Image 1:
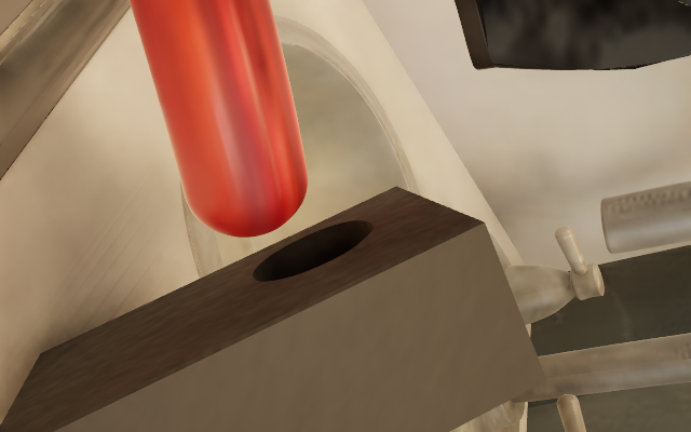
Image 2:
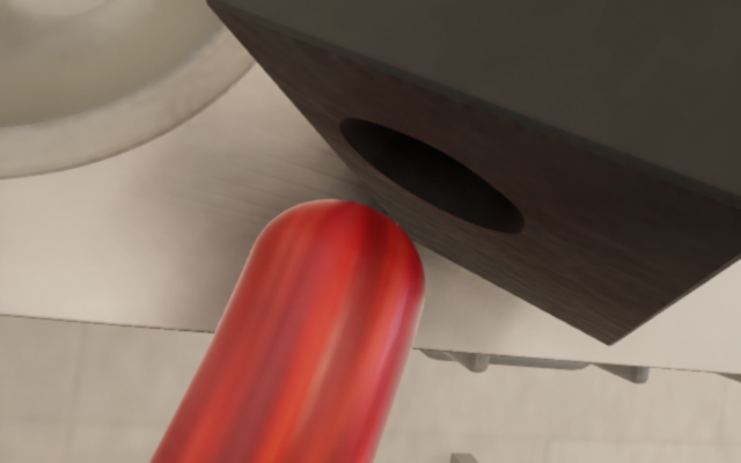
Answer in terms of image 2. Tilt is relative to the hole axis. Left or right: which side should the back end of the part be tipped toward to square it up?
Left
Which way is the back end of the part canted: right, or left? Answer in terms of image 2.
It's canted right.
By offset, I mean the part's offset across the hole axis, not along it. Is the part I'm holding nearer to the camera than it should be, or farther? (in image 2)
It's farther than it should be.
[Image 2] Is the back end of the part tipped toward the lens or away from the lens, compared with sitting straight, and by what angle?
Toward the lens, 10°
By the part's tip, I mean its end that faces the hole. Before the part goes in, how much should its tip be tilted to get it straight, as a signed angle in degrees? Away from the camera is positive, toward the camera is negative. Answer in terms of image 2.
-10°
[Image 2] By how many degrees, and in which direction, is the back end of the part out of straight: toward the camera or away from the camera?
10°, toward the camera
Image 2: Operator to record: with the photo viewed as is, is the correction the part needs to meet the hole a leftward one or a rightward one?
Rightward
